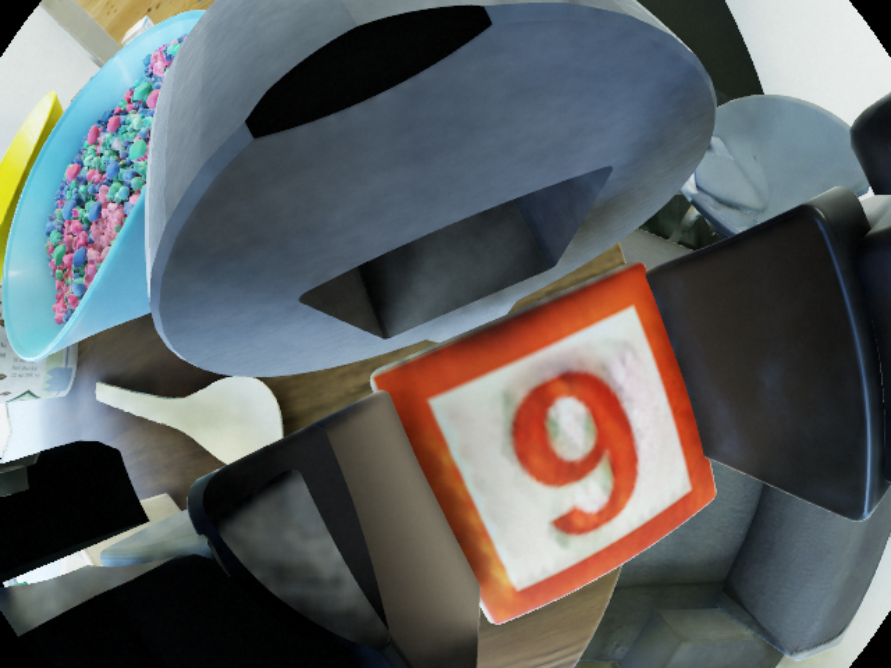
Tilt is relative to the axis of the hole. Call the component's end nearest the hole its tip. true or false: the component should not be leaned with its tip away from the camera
false
